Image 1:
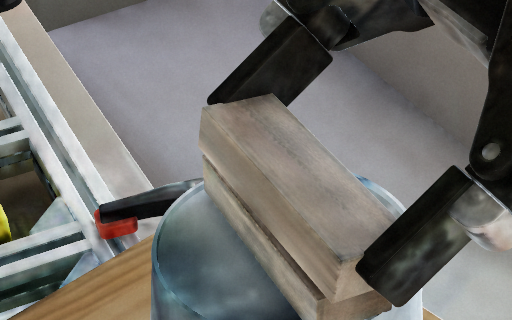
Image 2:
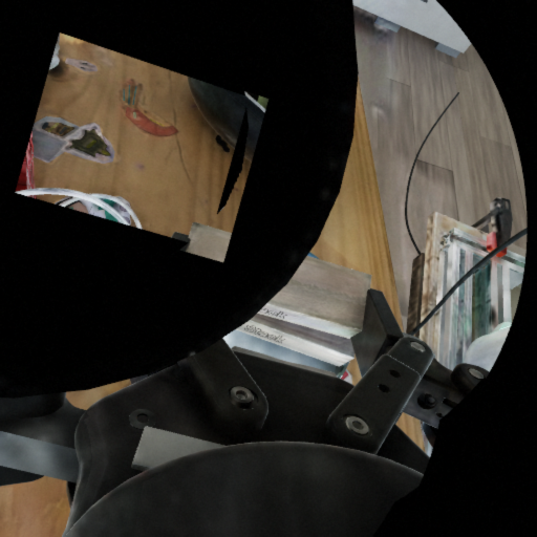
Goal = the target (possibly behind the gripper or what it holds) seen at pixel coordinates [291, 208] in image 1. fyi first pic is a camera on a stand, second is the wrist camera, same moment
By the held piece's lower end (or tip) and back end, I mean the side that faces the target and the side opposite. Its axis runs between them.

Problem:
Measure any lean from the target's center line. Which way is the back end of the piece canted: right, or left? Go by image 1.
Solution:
It's canted right.
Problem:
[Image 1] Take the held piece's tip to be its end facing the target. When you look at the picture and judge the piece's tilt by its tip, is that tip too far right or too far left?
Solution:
The tip is too far left.
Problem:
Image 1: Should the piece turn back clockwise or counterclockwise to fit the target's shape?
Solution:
clockwise
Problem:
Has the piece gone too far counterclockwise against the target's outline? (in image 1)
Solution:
Yes
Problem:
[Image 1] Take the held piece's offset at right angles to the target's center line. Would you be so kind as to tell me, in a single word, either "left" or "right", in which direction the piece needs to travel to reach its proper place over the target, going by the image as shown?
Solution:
left
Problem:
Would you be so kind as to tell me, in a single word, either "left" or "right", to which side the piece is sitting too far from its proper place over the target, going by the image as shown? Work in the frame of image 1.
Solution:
right
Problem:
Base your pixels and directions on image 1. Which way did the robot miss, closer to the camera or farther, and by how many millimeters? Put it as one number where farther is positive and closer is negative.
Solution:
-7.1 mm
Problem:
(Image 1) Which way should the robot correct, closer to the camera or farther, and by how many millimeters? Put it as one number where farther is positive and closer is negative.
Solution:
+7.1 mm
